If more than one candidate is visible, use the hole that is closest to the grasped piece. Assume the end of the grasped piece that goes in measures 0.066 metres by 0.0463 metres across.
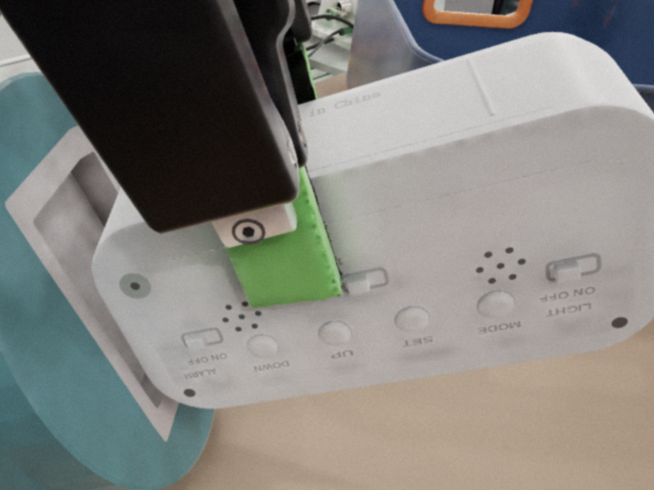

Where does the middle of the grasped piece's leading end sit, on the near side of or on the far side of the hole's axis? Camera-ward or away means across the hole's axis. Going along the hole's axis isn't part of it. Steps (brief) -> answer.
Leading end at [137, 290], hole at [123, 276]
Gap along the axis ≈ 2.1 mm
Pushed straight in, it lands at [131, 292]
Its miss has a component of 2.3 px to the far side
Scale that way ≈ 1.53 px/mm
Offset = 2.3 / 1.53 = 1.5 mm
Final answer: far side
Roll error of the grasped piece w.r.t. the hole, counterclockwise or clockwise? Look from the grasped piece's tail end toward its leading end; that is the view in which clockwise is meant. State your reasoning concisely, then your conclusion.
Across its leading end, its midline runs from [104, 229] to [166, 343]
Matched to the hole, that would run from [106, 225] to [165, 348]
So it's rolled about 6° counterclockwise
Final answer: counterclockwise
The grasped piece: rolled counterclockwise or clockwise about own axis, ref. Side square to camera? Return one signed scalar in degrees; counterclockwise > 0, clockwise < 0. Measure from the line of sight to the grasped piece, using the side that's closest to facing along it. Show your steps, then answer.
Across its leading end, its midline runs from [104, 229] to [166, 343]
Square to the camera, that would run from [120, 216] to [154, 363]
So it's rolled about 34° counterclockwise
Final answer: 34
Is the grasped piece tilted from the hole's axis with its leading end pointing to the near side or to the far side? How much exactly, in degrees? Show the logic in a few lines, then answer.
If it were straight, the grasped piece would be seen about 62° from end-on
It's seen about 66° from end-on
Its tail end leans 66 - 62 = 4° to the far side, so its leading end points to the near side
Final answer: near side, 4°
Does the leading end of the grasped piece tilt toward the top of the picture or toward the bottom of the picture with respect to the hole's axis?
up
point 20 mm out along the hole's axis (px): [180, 256]
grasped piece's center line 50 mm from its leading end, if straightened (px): [287, 240]
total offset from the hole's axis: 5.6 mm
